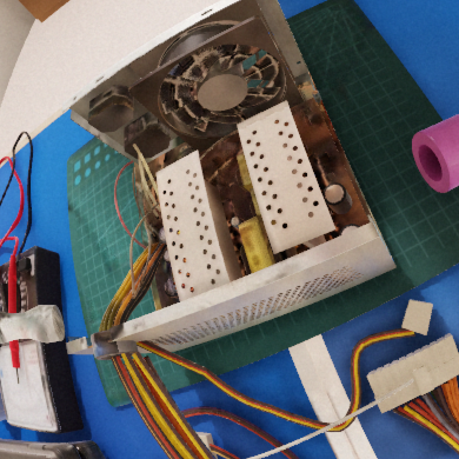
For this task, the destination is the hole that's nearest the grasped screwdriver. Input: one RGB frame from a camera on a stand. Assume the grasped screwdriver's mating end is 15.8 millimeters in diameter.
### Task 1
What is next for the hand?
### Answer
Tilt the grasped screwdriver's rear end 15 deg down in the image and 20 deg farther from the camera, pivoting on its leading end. Shift the grasped screwdriver 5 mm down in the image. Then guide it straight in.
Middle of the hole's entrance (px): [429, 163]
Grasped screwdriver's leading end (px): [59, 322]
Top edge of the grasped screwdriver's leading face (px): [55, 304]
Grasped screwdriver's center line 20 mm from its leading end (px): [21, 325]
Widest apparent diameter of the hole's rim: 41 px
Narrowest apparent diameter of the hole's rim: 17 px
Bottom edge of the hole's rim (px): [438, 181]
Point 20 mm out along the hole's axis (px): [388, 183]
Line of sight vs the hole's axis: 65 deg
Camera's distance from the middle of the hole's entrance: 14.6 cm
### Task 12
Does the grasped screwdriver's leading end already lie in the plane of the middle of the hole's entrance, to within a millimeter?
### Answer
No
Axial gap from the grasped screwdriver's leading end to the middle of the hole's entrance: 172 mm
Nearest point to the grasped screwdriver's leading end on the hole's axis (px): [64, 332]
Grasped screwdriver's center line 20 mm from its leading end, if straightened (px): [32, 334]
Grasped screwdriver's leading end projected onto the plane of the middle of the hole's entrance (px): [425, 153]
